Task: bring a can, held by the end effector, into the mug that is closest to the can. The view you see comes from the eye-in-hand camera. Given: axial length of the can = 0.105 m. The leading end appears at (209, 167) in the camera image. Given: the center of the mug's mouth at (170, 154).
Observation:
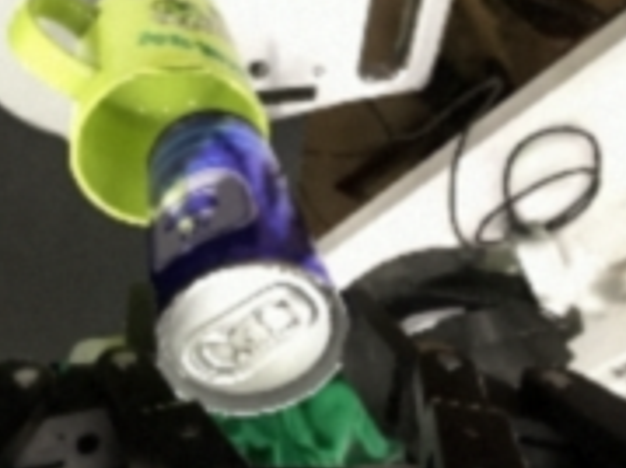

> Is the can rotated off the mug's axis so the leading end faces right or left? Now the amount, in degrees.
0°
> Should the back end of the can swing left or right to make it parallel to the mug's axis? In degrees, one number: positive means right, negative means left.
0
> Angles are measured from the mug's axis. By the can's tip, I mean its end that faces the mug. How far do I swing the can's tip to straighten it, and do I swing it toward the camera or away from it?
12°, toward the camera
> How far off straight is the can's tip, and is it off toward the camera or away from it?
12°, away from the camera
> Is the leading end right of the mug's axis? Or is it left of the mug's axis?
Right
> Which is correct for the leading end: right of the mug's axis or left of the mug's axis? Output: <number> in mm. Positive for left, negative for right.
-15
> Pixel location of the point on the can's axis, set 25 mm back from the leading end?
(216, 197)
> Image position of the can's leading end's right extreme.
(271, 156)
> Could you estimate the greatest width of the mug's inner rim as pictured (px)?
188 px
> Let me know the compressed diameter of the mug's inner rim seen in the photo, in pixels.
149 px
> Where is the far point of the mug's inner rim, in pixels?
(185, 221)
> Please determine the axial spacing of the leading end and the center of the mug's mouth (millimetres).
12 mm
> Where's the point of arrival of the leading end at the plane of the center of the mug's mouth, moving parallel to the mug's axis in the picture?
(205, 151)
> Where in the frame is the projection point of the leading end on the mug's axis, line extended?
(173, 171)
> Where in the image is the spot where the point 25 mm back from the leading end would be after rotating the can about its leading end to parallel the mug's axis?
(218, 208)
